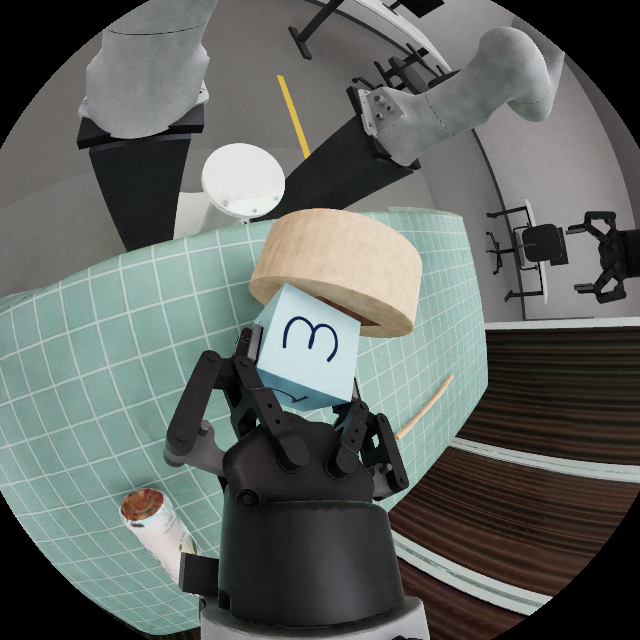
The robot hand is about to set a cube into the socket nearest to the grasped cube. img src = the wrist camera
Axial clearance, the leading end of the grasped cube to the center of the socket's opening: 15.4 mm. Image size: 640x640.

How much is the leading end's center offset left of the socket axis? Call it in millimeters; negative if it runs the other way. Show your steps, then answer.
Leading end at [303, 321], socket at [329, 314]
Gap along the axis ≈ 15.4 mm
Pushed straight in, it lands at [308, 304]
Its miss has a component of 22.5 px left
Scale that way ≈ 1.12 px/mm
Offset = 22.5 / 1.12 = 20.1 mm
=> 20.1

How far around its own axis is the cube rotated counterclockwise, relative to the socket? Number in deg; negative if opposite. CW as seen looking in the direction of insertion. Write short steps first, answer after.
Across its leading end, its midline runs from [267, 303] to [336, 337]
Matched to the socket, that would run from [269, 301] to [333, 338]
So it's rolled about 8° counterclockwise
=> 8

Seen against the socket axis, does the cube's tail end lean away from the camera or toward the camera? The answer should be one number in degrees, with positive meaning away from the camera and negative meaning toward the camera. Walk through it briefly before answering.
If it were straight, the cube would be seen about 79° from end-on
It's seen about 58° from end-on
Its tail end leans 79 - 58 = 21° toward the camera, so its leading end points away from the camera
=> -21
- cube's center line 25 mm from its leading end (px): [297, 346]
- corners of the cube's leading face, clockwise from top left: [285, 281], [361, 322], [316, 348], [254, 320]
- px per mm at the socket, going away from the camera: 0.3
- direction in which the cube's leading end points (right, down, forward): [0.18, -0.82, 0.55]
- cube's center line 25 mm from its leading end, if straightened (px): [295, 349]
